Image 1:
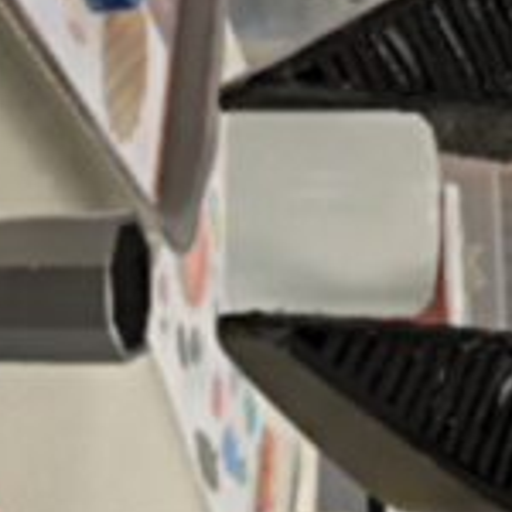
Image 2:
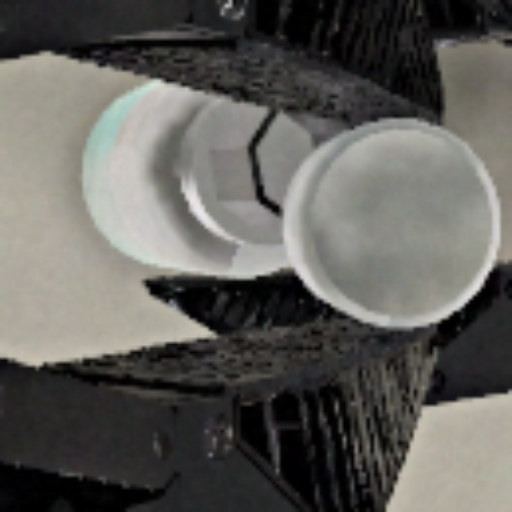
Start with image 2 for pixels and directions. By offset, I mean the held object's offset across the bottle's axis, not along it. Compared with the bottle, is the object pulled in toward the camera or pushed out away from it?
Pushed out
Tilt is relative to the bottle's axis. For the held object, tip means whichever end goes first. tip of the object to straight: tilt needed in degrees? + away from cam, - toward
-13°
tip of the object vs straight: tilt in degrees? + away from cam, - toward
+13°
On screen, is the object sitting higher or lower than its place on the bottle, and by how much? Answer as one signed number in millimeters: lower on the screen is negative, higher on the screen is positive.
-9.3 mm
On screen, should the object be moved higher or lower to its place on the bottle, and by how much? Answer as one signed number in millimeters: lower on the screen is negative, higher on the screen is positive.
+9.3 mm
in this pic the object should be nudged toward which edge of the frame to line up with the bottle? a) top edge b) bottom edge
a
